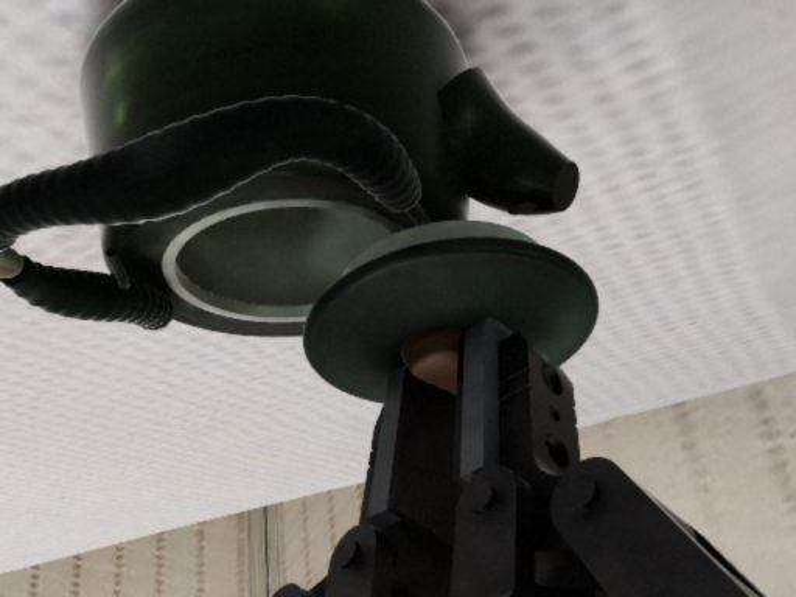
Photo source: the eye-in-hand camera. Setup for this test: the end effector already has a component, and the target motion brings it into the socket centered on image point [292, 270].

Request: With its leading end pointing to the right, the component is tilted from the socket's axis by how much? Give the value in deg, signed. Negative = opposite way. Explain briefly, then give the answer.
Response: Leading end at (443, 288)
20 mm back along its center line: (456, 368)
If it were straight, that would be at (456, 373)
The difference has a component of 0.3 px to the left
At about 4.87 px/mm, that's 0.3 / 4.87 = 0.1 mm
Its back end leans asin(0.1 / 20) = 0° that way
Final answer: 0
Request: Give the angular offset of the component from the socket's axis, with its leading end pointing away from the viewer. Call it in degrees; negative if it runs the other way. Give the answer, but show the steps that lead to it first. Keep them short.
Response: If it were straight, the component would be seen about 64° from end-on
It's seen about 55° from end-on
Its back end leans 64 - 55 = 9° toward the viewer, so its leading end points away from the viewer
Final answer: 9
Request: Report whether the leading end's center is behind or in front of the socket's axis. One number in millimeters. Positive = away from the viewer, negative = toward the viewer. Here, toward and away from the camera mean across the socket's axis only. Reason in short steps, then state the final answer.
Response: Leading end at (443, 288), socket at (292, 270)
Gap along the axis ≈ 15.0 mm
Pushed straight in, it lands at (434, 229)
Its miss has a component of 26.7 px toward the viewer
Scale that way ≈ 2.15 px/mm
Offset = 26.7 / 2.15 = 12.4 mm
Final answer: -12.4
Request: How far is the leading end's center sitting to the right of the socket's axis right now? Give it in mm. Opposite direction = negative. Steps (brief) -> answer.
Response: Leading end at (443, 288), socket at (292, 270)
Gap along the axis ≈ 15.0 mm
Pushed straight in, it lands at (434, 229)
Its miss has a component of 145.7 px to the right
Scale that way ≈ 4.32 px/mm
Offset = 145.7 / 4.32 = 33.7 mm
Final answer: 33.7
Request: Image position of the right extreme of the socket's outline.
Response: (405, 258)
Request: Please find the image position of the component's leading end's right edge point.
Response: (550, 277)
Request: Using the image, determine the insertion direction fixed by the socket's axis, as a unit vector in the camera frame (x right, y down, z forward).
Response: [-0.11, -0.89, 0.44]
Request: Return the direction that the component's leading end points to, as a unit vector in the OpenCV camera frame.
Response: [-0.10, -0.82, 0.56]
